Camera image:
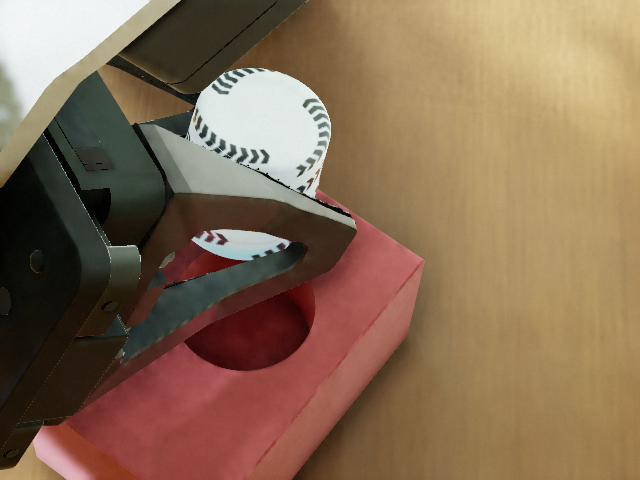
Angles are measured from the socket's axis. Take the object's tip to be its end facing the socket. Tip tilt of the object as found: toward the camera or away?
As found, the tip is tilted 9° toward the camera.

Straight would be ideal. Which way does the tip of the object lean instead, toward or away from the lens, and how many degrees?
Toward the lens, 9°

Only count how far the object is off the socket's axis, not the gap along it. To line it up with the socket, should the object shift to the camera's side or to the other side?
the camera's side

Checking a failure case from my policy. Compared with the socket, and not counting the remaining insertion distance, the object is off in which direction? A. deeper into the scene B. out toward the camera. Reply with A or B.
A

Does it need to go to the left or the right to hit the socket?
right

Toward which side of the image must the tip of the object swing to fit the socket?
Right

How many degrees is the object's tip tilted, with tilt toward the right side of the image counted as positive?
-10°

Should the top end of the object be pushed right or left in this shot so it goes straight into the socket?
Left.
